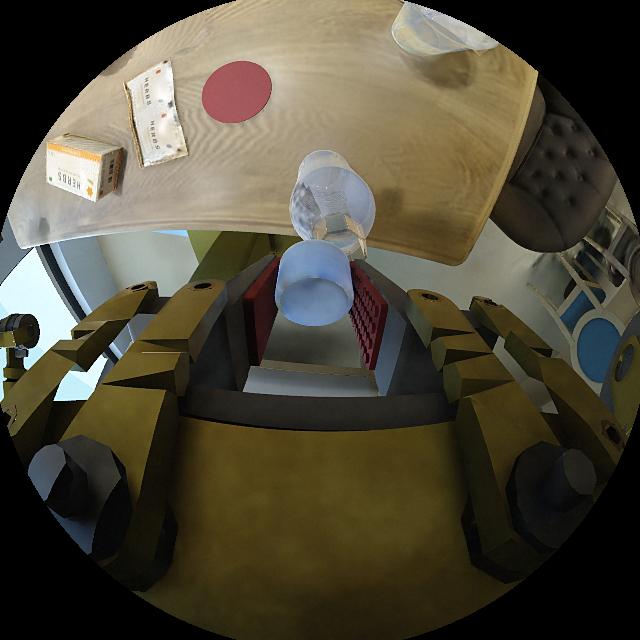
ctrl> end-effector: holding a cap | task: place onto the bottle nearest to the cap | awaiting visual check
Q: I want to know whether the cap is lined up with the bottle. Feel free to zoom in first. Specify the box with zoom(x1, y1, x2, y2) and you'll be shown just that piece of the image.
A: zoom(230, 180, 420, 370)
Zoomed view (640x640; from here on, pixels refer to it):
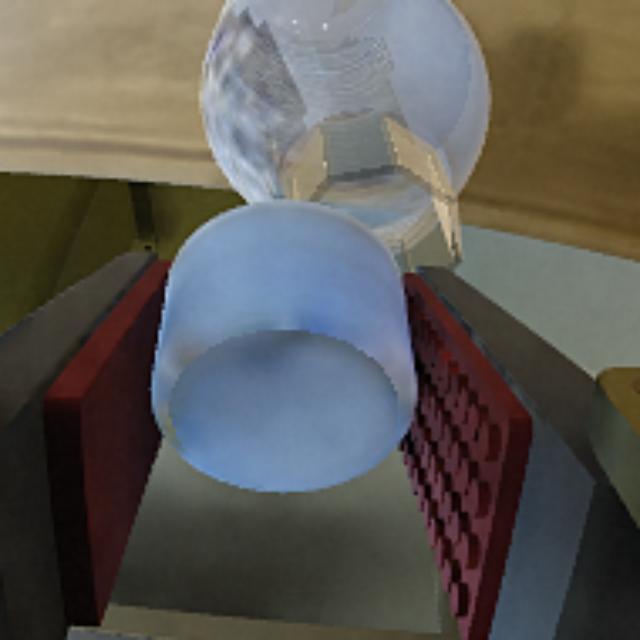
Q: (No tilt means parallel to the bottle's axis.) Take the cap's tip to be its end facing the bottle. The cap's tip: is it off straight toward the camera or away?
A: Toward, by 3°.
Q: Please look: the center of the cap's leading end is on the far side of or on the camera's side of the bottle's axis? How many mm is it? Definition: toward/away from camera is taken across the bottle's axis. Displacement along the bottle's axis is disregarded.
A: 1 mm to the far side
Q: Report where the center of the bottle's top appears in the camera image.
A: (377, 245)
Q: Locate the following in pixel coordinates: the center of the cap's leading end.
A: (284, 297)
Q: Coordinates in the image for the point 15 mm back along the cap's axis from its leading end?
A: (284, 372)
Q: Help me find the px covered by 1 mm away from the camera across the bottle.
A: 5.8
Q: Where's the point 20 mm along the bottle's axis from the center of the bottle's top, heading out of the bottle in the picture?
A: (392, 327)
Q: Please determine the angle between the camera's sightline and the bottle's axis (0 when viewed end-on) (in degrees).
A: 31
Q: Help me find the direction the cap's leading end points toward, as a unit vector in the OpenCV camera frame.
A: [-0.01, -0.77, 0.64]
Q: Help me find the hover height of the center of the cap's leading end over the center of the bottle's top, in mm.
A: 10
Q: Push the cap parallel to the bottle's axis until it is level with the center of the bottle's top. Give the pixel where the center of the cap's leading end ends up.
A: (284, 257)
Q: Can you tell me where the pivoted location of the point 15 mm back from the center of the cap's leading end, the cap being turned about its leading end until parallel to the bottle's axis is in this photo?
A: (284, 367)
